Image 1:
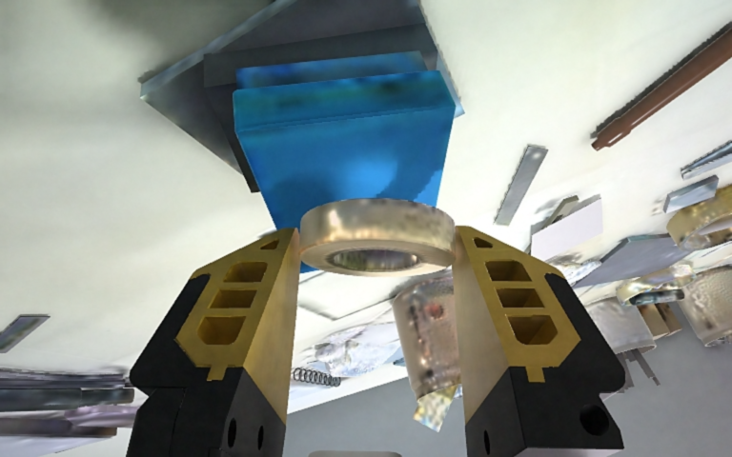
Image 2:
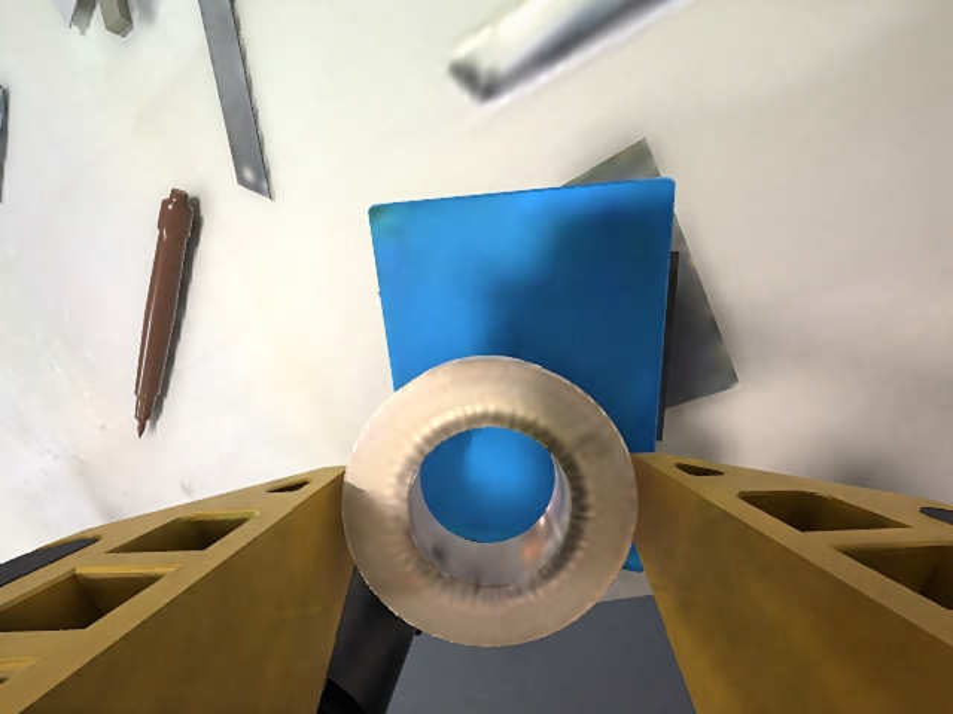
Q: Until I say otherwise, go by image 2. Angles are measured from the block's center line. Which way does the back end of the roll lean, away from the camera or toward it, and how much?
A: Toward the camera, 17 degrees.
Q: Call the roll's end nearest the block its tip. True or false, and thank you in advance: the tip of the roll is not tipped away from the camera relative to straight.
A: False
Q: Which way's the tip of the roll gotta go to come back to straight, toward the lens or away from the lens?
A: Toward
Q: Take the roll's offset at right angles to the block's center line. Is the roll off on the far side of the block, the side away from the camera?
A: Yes
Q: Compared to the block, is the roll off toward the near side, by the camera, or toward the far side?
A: Toward the far side, 10.9 mm.
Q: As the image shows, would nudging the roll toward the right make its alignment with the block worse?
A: No
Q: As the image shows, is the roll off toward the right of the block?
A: No
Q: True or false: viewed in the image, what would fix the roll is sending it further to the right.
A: True
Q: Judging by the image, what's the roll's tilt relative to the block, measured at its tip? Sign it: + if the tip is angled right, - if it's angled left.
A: -9°
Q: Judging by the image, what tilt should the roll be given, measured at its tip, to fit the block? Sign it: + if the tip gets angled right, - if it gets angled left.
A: 9°
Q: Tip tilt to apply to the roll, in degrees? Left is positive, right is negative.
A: -9°
